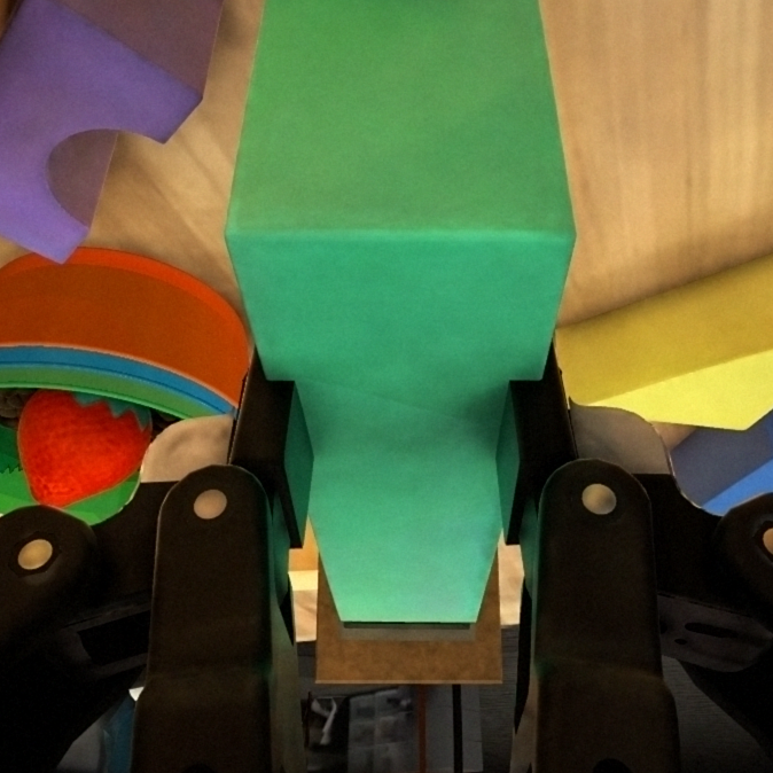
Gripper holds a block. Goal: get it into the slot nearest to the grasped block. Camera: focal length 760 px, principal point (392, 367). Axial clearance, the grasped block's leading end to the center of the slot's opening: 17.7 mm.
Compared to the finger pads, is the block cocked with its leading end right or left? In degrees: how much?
1° left
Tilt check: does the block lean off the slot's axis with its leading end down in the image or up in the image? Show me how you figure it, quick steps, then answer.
Leading end at (407, 491)
50 mm back along its center line: (405, 407)
If it were straight, that would be at (409, 465)
The difference has a component of 59.7 px up in the image
At about 4.17 px/mm, that's 59.7 / 4.17 = 14.3 mm
Its tail end leans asin(14.3 / 50) = 17° that way, so its leading end points down in the image
So: down
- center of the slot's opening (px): (405, 499)
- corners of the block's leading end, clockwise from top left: (350, 382), (464, 382), (476, 623), (339, 623)
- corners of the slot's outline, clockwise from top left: (347, 380), (463, 379), (469, 629), (342, 629)
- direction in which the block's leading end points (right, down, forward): [0.03, 0.54, 0.84]
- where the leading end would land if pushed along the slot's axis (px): (407, 498)
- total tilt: 17°
